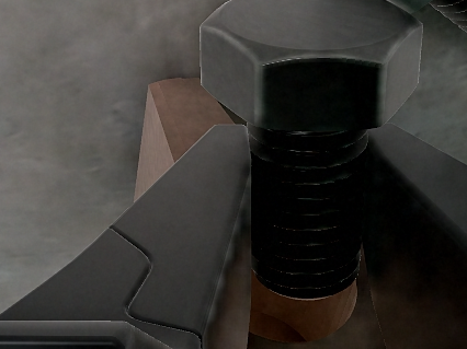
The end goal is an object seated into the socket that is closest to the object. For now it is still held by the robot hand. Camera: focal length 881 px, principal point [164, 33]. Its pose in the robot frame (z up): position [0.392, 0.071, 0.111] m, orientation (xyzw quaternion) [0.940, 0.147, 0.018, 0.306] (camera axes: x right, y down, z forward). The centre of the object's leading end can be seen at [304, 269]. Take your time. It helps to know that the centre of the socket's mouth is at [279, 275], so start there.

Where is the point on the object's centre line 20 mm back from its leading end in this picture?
[309, 126]

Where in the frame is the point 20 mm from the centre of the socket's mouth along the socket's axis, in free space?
[312, 160]

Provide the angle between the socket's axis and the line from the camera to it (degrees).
40.9

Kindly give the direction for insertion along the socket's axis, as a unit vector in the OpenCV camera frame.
[-0.11, 0.80, 0.58]

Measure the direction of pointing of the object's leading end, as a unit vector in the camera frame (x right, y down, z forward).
[0.03, 0.93, 0.37]

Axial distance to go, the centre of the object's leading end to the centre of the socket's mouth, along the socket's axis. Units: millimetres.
1.9 mm

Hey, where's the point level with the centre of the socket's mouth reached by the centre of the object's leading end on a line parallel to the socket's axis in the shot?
[301, 279]

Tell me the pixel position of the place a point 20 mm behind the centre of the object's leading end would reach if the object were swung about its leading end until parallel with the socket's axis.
[340, 153]

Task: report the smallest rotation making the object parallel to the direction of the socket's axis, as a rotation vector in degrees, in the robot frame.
[14, 2, -9]

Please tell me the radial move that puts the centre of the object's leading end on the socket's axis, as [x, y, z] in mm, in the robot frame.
[-2.7, -0.5, -0.3]

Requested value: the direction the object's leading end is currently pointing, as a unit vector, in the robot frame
[0.32, -0.92, 0.24]

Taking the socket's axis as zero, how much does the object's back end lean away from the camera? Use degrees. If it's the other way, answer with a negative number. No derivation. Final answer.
+10.9

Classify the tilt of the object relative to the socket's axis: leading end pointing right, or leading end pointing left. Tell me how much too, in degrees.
12.0° right

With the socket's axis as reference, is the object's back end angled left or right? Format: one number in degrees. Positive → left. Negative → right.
+12.0

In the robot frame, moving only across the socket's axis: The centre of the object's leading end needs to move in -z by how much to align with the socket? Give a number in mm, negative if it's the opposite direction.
+0.3

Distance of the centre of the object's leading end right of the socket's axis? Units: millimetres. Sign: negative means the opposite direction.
+2.7

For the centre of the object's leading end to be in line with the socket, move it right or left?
Left

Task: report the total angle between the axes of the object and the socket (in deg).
16.2

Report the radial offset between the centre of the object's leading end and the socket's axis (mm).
2.7
